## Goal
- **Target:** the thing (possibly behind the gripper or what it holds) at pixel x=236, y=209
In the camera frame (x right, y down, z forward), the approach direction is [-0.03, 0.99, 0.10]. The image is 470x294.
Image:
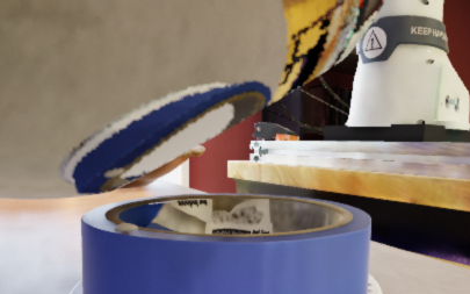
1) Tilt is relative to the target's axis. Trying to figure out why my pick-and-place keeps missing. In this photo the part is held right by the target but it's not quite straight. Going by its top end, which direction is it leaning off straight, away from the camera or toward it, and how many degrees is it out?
Toward the camera, 5.3°

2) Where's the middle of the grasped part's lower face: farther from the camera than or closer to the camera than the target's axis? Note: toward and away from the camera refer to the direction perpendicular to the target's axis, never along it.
closer

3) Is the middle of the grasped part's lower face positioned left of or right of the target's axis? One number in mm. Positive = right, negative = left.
-3

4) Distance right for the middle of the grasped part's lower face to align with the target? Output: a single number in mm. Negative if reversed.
3

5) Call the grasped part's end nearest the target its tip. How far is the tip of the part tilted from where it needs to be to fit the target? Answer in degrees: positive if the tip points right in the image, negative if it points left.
+31.6°

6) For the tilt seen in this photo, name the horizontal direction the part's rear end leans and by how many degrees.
Left, 31.6°

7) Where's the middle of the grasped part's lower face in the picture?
[229, 121]

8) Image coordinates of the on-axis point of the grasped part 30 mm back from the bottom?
[178, 34]

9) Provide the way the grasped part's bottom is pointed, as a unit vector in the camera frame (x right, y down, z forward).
[0.48, 0.84, 0.24]

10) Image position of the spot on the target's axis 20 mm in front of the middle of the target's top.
[237, 152]

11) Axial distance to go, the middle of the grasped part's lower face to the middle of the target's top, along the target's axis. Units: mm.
30 mm

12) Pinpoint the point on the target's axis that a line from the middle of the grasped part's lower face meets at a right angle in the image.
[237, 123]

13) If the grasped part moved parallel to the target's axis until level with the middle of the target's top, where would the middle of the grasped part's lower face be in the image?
[228, 213]
